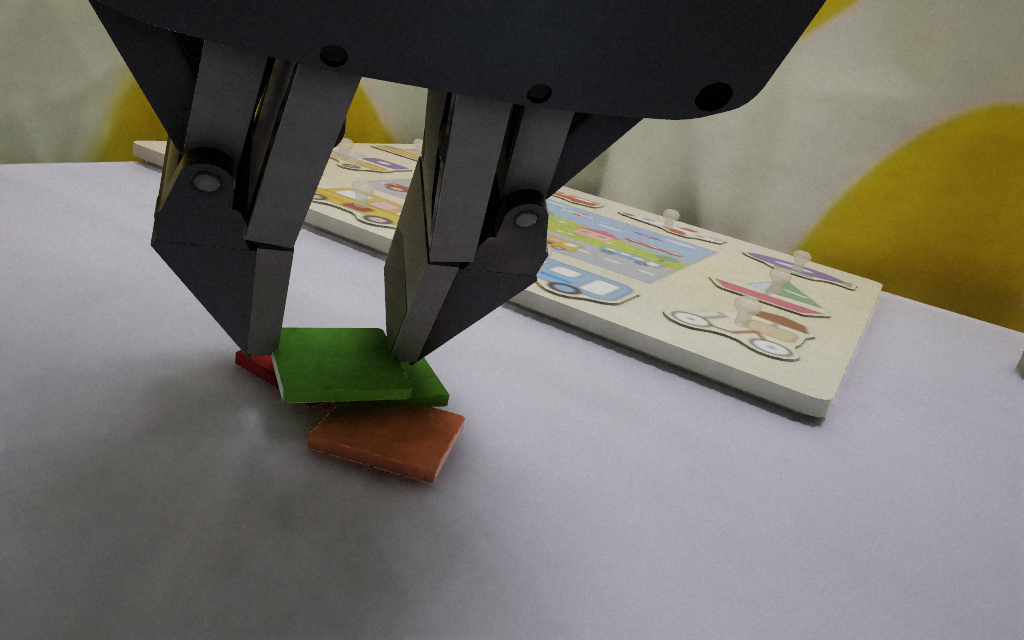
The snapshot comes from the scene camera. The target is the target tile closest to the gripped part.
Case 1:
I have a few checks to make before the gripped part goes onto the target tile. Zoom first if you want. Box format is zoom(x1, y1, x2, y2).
zoom(160, 220, 520, 580)
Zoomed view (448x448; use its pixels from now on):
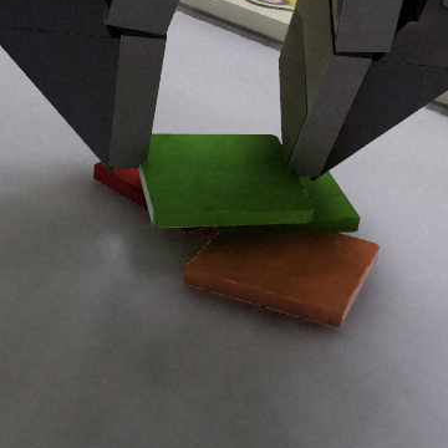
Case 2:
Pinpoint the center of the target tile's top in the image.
[274, 184]
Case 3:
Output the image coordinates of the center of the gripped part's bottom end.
[219, 184]
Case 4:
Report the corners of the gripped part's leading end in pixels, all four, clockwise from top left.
[132, 147], [274, 147], [312, 223], [152, 229]
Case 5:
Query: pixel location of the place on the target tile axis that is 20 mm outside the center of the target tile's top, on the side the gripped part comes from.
[292, 81]
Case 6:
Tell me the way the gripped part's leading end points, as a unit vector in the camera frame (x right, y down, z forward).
[-0.21, 0.88, 0.42]
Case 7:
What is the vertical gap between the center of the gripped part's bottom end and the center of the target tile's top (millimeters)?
2.6 mm
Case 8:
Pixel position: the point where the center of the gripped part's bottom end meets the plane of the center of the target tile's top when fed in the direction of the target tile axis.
[217, 198]
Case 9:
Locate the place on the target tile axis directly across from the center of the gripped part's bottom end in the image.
[276, 171]
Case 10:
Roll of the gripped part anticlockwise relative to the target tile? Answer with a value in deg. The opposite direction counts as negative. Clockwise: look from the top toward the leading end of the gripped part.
1.3
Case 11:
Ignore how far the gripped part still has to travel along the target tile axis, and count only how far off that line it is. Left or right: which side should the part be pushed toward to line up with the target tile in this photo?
right
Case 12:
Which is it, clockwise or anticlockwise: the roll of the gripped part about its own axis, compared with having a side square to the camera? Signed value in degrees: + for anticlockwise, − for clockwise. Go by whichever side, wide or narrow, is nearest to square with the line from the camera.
15.1
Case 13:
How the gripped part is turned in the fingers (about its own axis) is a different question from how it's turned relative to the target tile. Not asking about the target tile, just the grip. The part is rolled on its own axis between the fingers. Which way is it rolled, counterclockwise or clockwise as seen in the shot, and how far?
Counterclockwise, 7.2°
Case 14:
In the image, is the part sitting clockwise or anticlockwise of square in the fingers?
anticlockwise
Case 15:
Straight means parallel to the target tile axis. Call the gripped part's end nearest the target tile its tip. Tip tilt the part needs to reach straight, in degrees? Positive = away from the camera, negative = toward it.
-6.1°
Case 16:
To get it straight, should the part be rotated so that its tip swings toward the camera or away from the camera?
Toward the camera
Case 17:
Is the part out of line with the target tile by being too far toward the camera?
Yes
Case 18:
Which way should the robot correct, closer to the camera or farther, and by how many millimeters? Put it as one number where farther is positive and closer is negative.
+9.3 mm
